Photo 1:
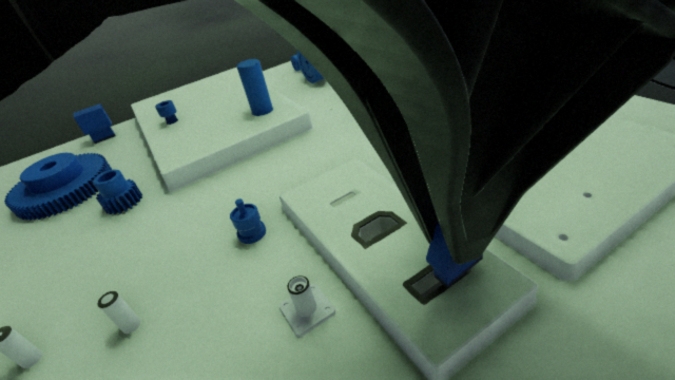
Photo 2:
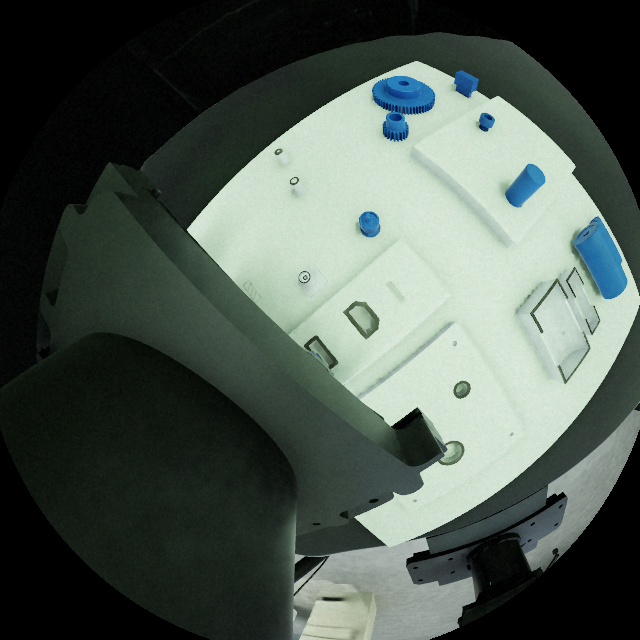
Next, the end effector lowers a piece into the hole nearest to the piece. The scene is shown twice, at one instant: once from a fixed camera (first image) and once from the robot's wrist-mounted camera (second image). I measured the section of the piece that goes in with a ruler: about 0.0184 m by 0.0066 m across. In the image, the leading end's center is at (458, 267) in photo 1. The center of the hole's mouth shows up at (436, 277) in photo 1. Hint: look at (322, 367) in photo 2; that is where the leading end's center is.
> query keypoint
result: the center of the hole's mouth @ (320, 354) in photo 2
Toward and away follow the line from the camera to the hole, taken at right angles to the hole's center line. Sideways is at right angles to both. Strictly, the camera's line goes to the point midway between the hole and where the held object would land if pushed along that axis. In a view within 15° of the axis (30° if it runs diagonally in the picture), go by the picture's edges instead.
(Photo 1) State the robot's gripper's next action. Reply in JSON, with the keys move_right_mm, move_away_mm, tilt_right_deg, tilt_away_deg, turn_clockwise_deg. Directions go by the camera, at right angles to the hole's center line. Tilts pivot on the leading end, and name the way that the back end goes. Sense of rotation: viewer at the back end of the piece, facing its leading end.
{"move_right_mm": -7.8, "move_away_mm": -3.0, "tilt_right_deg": 4, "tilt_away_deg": 5, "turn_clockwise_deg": 1}
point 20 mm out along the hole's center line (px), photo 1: (436, 241)
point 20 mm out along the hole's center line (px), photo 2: (311, 358)
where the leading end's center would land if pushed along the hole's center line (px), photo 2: (323, 366)
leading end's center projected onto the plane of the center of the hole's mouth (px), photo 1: (458, 273)
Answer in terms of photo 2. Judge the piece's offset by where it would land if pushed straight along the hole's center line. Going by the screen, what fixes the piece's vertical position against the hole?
Bring it higher
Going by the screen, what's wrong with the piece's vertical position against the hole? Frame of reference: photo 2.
It's low
